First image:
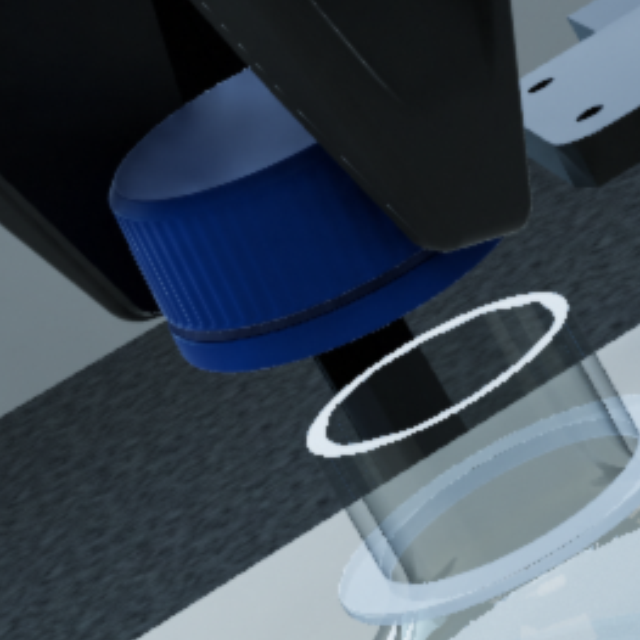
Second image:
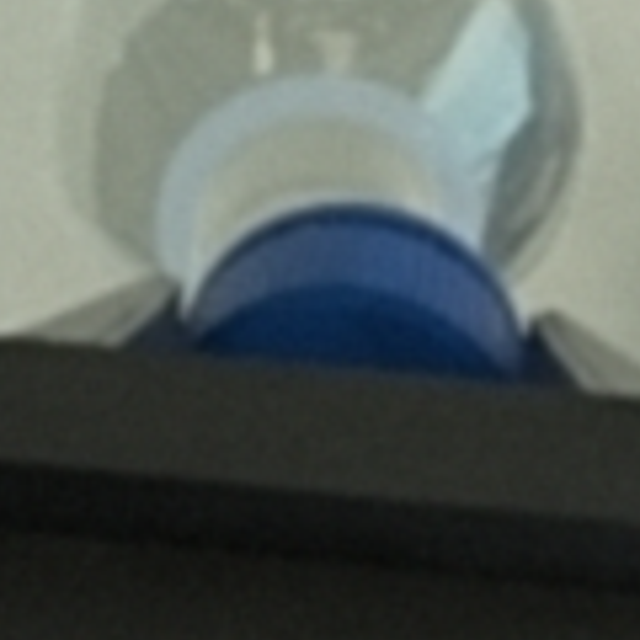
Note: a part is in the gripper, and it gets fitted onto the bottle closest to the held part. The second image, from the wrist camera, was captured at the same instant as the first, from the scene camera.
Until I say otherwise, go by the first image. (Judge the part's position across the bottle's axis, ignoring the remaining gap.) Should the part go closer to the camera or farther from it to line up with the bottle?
Closer

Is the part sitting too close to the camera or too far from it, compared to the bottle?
Too far

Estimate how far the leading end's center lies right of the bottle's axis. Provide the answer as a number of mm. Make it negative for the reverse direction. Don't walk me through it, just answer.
-1.9

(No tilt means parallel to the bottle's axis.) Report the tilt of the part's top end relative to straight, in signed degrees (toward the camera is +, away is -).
+5°

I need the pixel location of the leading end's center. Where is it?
(350, 272)

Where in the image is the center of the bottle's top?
(436, 373)

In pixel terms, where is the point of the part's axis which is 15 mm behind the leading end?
(271, 111)

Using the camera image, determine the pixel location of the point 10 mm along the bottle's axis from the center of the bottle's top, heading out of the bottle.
(376, 268)

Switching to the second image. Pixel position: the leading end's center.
(354, 364)

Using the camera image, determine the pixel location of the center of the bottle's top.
(320, 295)

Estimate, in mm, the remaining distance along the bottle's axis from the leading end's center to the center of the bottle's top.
10.2 mm

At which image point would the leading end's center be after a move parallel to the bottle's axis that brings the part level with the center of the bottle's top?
(351, 301)

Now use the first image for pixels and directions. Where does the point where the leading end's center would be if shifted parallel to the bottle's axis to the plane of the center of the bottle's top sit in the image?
(412, 378)
